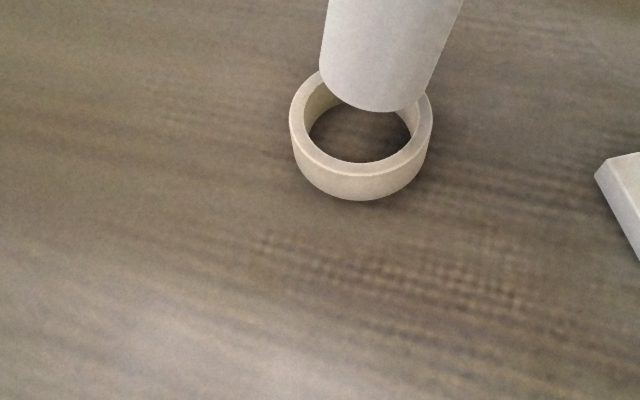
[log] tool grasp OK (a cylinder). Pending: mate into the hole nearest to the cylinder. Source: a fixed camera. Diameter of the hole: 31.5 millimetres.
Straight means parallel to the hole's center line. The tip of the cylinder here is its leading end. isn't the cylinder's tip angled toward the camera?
yes
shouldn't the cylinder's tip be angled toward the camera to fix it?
no
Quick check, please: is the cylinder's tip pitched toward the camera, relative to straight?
Yes
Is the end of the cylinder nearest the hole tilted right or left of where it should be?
left
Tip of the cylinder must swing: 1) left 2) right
2
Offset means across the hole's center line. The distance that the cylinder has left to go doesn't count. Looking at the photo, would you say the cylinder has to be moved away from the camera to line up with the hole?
No
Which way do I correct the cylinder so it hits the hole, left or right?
left
